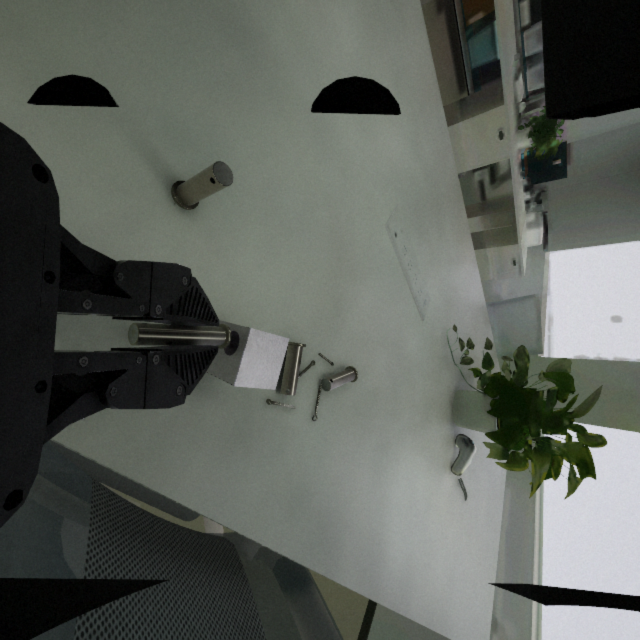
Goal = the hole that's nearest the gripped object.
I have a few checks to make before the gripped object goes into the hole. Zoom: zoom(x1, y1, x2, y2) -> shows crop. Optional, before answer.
zoom(120, 270, 290, 440)
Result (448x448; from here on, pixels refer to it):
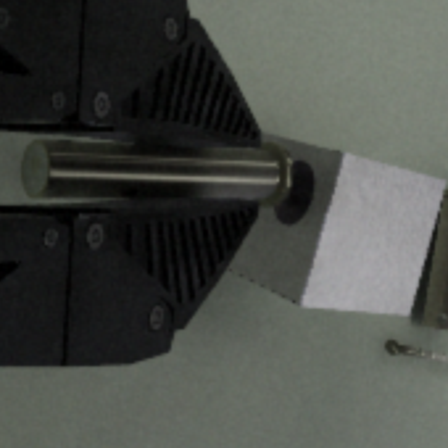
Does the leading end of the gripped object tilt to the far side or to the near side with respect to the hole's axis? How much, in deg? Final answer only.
Far side, 6°
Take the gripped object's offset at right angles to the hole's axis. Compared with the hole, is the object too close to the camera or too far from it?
Too close
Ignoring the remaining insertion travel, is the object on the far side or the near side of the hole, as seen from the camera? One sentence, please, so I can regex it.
It is on the near side.
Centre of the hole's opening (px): (293, 192)
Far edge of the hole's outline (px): (275, 188)
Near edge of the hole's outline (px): (312, 196)
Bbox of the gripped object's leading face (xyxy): [252, 141, 294, 207]
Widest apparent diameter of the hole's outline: 67 px
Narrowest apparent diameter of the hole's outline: 38 px
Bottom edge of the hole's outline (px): (285, 224)
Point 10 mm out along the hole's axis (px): (264, 186)
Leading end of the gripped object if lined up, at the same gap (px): (263, 185)
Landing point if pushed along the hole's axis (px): (303, 181)
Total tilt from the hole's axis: 11°
